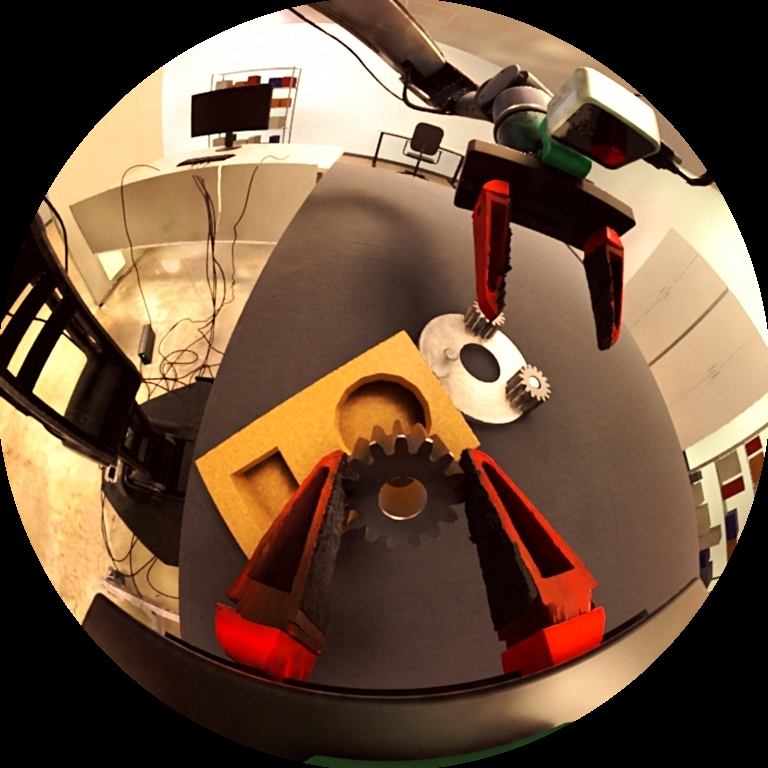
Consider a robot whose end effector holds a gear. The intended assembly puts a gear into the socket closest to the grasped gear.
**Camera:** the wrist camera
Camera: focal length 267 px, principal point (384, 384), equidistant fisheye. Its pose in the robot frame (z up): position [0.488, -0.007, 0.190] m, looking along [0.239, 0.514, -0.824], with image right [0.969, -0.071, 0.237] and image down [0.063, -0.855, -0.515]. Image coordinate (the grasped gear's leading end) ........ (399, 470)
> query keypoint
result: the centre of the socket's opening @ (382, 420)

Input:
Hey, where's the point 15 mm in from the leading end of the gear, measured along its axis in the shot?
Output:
(401, 486)
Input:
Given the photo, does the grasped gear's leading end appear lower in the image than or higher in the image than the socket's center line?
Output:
lower
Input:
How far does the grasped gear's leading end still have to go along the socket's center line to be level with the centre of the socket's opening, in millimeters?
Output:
Unclear when looking along the axis: probably 3 to 15 mm. A side view would help.
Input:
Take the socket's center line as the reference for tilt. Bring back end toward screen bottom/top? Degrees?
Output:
Toward screen top, 15°
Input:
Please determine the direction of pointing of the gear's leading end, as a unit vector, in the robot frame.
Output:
[0.24, 0.56, -0.79]
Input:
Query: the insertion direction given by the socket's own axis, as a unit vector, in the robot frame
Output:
[0.22, 0.33, -0.92]
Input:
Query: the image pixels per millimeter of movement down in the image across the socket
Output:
2.3
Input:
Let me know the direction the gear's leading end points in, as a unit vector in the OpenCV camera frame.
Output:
[0.01, -0.06, 1.00]
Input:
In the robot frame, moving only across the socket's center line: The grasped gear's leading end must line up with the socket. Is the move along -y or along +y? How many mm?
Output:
20.2 mm +y
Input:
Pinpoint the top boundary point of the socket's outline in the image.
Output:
(383, 372)
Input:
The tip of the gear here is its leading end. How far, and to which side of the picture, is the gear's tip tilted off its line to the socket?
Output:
2° to the right
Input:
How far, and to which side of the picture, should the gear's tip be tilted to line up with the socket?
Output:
2° to the left
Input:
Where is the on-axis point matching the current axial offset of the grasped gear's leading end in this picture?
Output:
(383, 419)
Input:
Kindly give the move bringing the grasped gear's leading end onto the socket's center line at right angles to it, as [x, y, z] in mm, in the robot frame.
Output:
[-6.5, 20.2, 5.7]
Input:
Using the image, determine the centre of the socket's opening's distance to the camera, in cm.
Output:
11.8 cm
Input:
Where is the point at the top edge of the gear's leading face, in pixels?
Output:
(399, 419)
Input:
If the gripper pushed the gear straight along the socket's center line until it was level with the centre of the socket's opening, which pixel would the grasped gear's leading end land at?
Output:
(397, 468)
